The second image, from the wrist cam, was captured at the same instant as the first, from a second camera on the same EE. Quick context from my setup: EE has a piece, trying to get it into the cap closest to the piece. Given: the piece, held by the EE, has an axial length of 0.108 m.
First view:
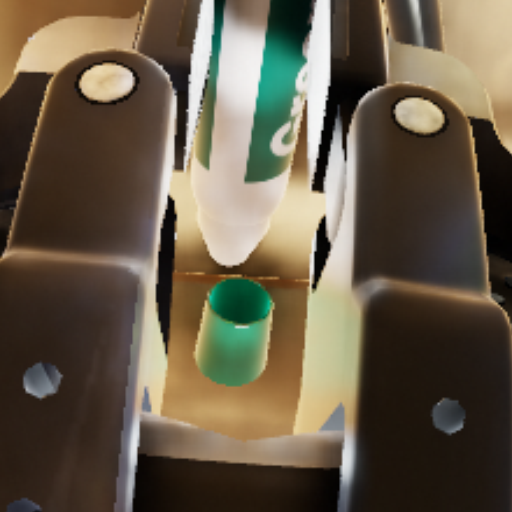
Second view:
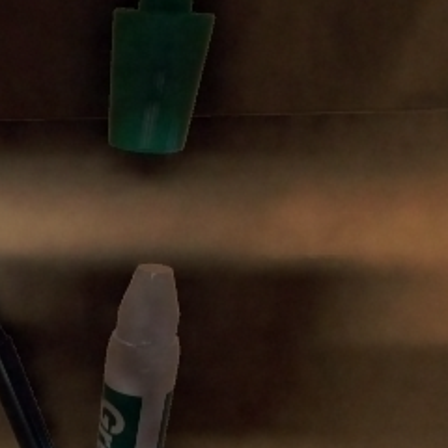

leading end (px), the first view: [228, 250]
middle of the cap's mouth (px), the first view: [240, 300]
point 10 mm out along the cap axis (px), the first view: [244, 272]
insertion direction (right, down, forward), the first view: [-0.08, 0.69, 0.72]
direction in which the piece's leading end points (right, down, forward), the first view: [-0.07, 0.61, 0.79]
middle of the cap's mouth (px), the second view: [145, 145]
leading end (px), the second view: [155, 268]
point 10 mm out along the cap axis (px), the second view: [138, 194]
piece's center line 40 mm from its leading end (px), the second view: [133, 419]
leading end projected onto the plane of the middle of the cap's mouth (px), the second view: [174, 154]
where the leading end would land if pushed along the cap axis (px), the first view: [219, 323]
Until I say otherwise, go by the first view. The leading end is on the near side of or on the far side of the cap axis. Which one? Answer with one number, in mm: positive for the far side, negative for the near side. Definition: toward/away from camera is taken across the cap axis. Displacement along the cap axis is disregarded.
-8
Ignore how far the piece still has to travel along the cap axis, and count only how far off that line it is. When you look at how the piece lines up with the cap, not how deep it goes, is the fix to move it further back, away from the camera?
Yes
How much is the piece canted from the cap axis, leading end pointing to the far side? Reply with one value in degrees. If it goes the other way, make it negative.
6
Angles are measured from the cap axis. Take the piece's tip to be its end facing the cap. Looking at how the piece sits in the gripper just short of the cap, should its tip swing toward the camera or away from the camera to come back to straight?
Its tip should swing 6° toward the camera.
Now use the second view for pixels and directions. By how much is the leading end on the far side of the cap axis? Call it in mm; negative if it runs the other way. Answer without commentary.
-7
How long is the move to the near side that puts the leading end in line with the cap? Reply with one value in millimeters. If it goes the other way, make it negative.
-7
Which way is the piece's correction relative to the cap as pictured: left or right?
Left
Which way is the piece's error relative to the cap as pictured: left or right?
Right
